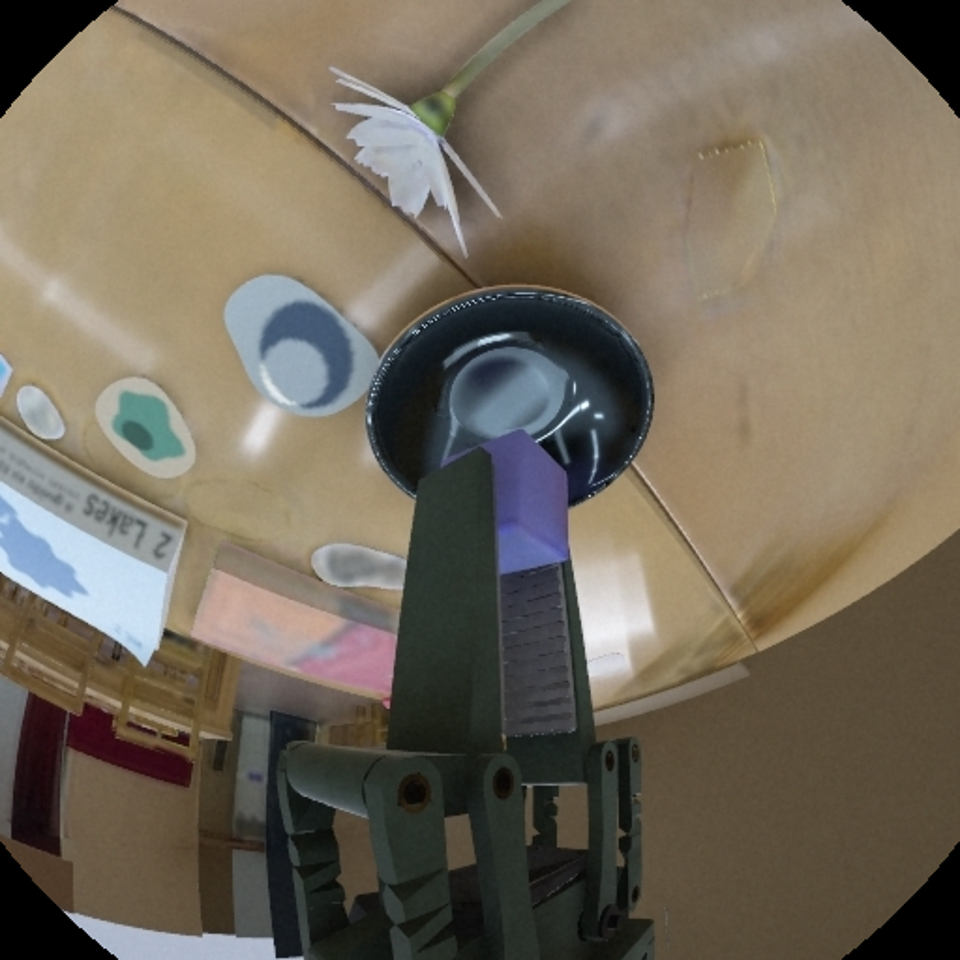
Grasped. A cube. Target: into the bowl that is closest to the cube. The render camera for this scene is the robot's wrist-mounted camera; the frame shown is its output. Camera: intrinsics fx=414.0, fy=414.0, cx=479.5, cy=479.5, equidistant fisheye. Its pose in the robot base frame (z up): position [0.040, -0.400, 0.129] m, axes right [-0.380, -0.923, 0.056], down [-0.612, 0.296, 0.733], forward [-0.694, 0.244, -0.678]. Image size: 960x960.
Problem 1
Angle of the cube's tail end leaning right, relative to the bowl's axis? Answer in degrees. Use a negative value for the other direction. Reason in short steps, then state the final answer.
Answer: Leading end at [506, 466]
20 mm back along its center line: [502, 523]
If it were straight, that would be at [513, 517]
The difference has a component of 11.8 px left
At about 3.53 px/mm, that's 11.8 / 3.53 = 3.3 mm
Its tail end leans asin(3.3 / 20) = 9° that way, so its leading end points right
Answer: -9
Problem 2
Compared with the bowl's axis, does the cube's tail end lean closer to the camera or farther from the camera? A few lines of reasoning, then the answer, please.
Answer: If it were straight, the cube would be seen about 46° from end-on
It's seen about 56° from end-on
Its tail end leans 56 - 46 = 10° farther from the camera, so its leading end points closer to the camera
Answer: farther
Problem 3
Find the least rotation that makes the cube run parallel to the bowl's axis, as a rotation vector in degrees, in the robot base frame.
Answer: [12, 7, 0]
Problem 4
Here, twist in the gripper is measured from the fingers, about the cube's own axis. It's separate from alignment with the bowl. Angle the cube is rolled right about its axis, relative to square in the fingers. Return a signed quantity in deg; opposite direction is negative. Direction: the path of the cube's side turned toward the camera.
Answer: 1
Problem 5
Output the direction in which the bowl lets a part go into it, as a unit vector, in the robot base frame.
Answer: [0.00, 0.00, -1.00]
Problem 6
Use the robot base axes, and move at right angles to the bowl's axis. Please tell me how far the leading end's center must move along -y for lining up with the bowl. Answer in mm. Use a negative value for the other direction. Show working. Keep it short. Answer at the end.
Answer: Move right ≈ 4.4 mm, along [-0.22, -0.98, 0.00]
Move farther from the camera ≈ -0.6 mm, along [-0.98, 0.22, 0.00]
y: 4.4 × -0.98 + -0.6 × 0.22 = -4.4 mm
Answer: 4.4
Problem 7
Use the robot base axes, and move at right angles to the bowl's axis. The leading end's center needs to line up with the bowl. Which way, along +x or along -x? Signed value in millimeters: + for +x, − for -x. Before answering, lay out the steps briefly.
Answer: Move right ≈ 4.4 mm, along [-0.22, -0.98, 0.00]
Move farther from the camera ≈ -0.6 mm, along [-0.98, 0.22, 0.00]
x: 4.4 × -0.22 + -0.6 × -0.98 = -0.4 mm
Answer: -0.4
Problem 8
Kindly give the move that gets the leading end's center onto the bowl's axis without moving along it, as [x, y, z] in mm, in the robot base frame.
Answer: [-0.4, -4.4, 0.0]
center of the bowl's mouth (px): [514, 433]
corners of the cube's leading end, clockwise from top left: [440, 458], [522, 425], [570, 473], [494, 497]
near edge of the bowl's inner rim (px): [494, 301]
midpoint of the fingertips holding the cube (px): [495, 506]
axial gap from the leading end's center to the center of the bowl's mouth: 13.9 mm
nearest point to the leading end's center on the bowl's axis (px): [520, 462]
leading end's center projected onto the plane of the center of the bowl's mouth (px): [502, 436]
